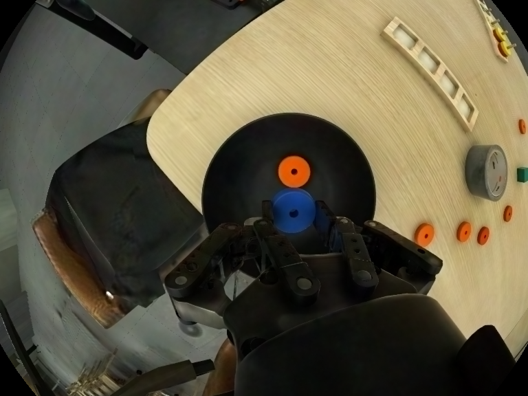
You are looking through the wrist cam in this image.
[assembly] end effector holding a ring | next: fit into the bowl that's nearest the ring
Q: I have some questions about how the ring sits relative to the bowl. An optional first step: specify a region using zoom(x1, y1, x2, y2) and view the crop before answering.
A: zoom(110, 60, 400, 350)
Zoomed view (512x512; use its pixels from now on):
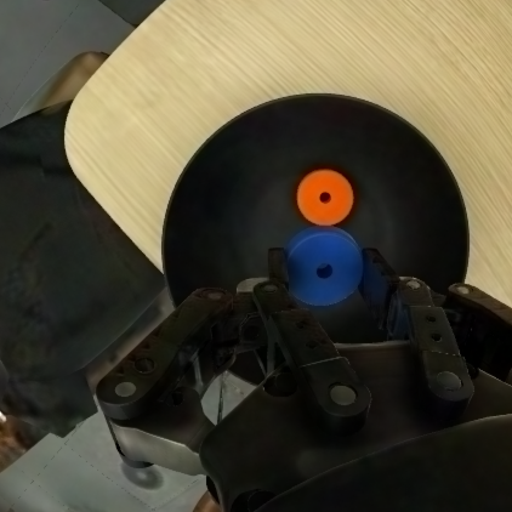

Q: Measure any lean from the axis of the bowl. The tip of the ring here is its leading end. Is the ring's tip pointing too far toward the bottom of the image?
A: No

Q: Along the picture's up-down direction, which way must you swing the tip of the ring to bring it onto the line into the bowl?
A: Downward
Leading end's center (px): (321, 261)
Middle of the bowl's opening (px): (319, 257)
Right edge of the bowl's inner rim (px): (466, 257)

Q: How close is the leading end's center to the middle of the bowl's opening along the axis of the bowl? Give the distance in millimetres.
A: Can't tell exactly from nearly end-on: roughly 8 to 28 mm. A look from the side would help.
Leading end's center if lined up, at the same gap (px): (322, 264)
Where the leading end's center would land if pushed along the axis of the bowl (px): (318, 254)
